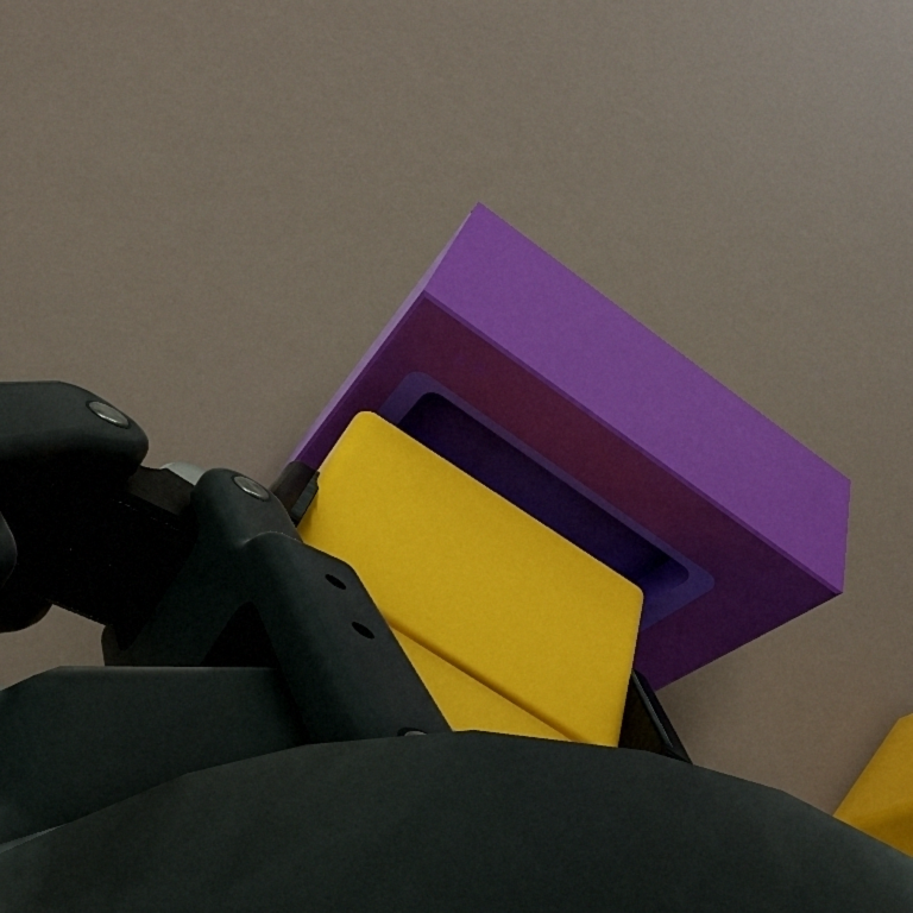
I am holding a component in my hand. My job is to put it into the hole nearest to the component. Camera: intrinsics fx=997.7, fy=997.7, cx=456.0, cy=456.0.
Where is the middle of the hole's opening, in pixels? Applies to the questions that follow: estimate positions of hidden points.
(521, 521)
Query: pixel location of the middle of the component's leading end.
(466, 549)
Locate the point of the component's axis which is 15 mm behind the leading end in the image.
(445, 603)
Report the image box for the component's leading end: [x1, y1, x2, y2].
[291, 403, 650, 675]
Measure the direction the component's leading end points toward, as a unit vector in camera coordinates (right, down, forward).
[0.25, -0.56, 0.79]
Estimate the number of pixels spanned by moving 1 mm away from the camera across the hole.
3.3
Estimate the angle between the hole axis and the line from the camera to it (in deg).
49
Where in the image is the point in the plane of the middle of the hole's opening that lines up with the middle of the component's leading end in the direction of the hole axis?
(489, 495)
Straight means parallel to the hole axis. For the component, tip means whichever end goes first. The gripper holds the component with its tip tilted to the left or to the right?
The tip is tilted to the left.
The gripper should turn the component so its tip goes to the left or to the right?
So the tip goes to the right.
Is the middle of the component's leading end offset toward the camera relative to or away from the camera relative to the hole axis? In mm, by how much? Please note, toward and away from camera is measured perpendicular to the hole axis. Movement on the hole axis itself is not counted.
3.8 mm toward
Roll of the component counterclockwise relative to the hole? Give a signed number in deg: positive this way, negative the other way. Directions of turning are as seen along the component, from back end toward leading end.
+2
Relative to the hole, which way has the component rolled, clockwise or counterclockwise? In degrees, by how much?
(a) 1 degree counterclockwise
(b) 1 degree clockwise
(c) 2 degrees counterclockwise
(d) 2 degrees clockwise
c
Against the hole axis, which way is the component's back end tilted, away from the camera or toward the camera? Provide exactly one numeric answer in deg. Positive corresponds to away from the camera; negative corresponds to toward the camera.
-9
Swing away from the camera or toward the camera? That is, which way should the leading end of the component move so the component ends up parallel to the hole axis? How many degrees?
9 degrees toward
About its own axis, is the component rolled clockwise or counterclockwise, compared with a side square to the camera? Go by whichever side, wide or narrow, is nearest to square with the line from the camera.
Clockwise
